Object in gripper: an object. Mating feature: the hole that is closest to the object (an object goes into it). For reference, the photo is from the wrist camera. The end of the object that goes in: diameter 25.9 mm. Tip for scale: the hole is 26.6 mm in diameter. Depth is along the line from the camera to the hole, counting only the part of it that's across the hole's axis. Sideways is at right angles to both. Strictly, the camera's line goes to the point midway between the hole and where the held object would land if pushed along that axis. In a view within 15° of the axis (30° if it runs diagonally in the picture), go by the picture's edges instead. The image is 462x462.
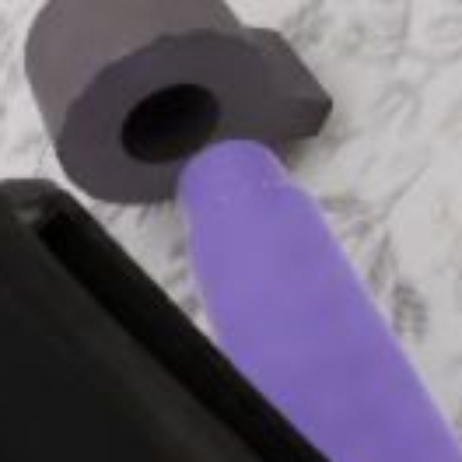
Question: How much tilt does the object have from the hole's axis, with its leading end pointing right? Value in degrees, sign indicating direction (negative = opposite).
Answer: 5
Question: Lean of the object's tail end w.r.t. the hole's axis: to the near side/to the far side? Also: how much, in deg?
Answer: near side, 10 degrees
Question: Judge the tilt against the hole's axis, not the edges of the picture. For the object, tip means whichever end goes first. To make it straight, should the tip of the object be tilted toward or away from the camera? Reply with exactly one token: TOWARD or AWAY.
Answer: TOWARD
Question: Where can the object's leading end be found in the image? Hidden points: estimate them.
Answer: (227, 179)
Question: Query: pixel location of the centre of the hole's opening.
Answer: (171, 125)
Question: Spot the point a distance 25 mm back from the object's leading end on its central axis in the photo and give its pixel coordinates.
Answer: (260, 251)
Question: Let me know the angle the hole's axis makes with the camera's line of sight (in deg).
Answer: 48 degrees
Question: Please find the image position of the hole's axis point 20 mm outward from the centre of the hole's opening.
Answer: (201, 179)
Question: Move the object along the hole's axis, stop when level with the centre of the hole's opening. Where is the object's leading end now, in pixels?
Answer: (188, 113)
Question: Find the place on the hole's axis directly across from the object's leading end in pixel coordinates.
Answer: (209, 192)
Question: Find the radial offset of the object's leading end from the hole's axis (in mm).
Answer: 5.2 mm
